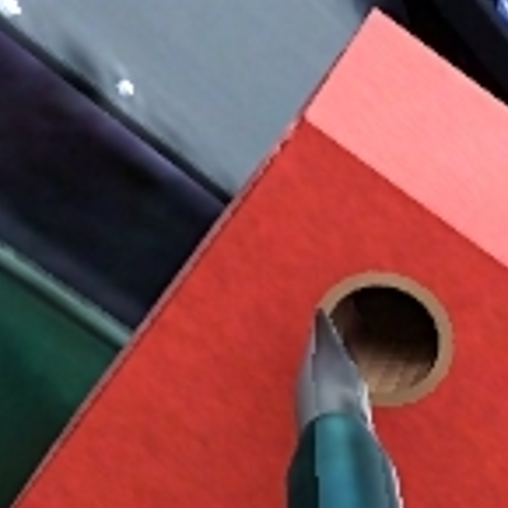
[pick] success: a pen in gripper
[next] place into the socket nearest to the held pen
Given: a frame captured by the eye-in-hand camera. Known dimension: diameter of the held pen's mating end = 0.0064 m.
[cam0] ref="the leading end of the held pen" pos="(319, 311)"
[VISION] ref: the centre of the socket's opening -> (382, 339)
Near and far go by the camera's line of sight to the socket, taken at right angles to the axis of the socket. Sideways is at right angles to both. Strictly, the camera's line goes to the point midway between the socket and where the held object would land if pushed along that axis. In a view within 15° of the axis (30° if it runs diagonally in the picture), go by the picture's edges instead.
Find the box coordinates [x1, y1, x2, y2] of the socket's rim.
[325, 285, 439, 393]

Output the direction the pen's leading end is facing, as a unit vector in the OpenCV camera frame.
[-0.14, -0.56, 0.82]

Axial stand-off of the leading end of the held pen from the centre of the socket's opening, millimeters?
3.0 mm

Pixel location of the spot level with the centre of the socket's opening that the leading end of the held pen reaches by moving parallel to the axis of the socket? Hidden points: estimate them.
(325, 300)

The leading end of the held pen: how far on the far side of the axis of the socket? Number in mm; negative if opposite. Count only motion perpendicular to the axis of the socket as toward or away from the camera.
-1.1

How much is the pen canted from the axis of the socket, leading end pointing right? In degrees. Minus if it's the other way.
-17

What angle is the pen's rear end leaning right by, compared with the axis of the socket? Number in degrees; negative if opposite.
17

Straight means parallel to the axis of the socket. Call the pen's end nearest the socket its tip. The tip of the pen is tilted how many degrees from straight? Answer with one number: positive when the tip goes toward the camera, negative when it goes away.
+4°

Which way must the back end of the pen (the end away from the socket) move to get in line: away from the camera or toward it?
Toward it
